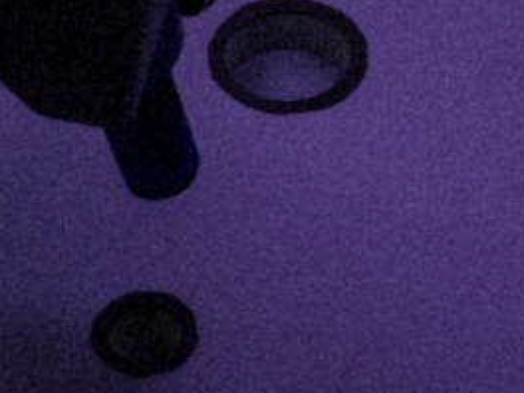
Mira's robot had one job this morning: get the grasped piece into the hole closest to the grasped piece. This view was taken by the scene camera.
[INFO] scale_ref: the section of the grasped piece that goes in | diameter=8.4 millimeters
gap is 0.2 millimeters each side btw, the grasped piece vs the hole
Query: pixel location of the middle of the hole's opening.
(144, 332)
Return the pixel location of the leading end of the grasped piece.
(162, 169)
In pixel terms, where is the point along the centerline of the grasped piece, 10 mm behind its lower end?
(141, 112)
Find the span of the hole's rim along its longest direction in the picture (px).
73 px
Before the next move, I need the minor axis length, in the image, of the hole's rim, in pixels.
60 px
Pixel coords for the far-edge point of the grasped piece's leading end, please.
(158, 138)
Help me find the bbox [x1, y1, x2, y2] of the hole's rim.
[108, 303, 180, 363]
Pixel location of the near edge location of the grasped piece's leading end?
(166, 202)
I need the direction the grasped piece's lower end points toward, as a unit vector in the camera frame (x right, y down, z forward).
[0.20, 0.47, 0.86]
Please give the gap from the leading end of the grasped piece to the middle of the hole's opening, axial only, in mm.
28.7 mm
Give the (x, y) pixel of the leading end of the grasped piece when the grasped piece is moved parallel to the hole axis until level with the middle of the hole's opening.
(174, 323)
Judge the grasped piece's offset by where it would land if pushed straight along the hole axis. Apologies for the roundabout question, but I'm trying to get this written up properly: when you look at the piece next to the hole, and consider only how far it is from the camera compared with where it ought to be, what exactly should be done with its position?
Move it closer to the camera
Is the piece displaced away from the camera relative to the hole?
Yes
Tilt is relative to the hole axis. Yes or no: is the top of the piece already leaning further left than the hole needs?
yes
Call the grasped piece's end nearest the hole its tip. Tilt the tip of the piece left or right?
Left
